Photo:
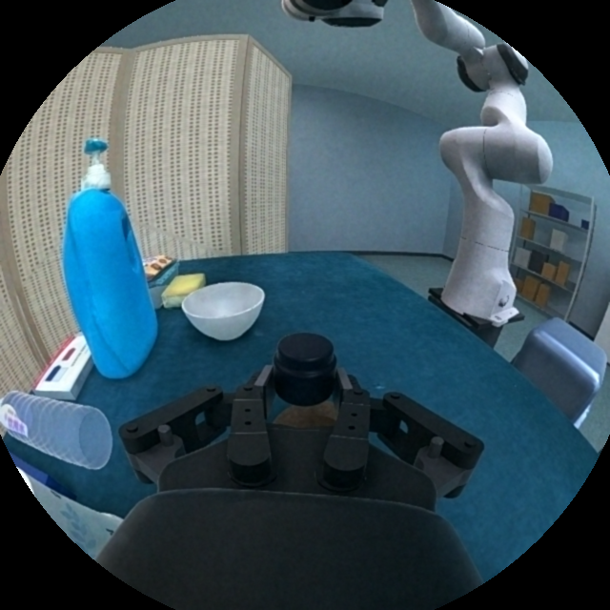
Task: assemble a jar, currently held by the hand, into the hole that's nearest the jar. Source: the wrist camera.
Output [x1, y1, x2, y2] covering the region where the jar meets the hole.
[230, 310, 440, 520]
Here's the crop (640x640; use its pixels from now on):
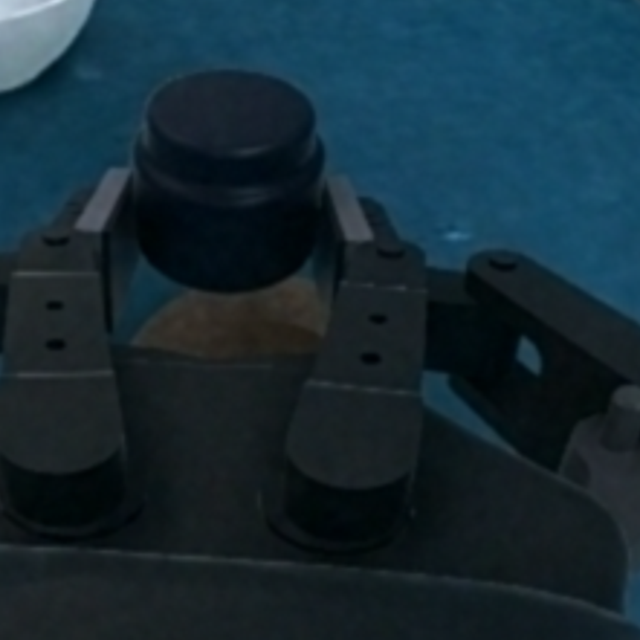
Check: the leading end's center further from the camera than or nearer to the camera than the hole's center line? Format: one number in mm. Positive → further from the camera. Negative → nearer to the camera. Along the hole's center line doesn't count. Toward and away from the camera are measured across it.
19.3
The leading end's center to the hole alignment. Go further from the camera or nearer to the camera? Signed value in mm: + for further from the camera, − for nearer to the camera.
-19.3
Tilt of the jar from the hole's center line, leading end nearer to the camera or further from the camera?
Nearer
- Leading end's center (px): [225, 237]
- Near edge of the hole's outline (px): [268, 462]
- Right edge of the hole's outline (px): [357, 390]
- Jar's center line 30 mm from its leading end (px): [230, 124]
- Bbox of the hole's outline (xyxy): [185, 321, 357, 462]
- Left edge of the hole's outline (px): [185, 381]
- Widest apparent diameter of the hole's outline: 172 px
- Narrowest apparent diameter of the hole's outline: 140 px
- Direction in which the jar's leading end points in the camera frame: [-0.03, 0.94, 0.33]
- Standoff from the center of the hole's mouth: 32.8 mm
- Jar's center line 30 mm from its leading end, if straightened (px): [229, 134]
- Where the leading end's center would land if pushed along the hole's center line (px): [223, 321]
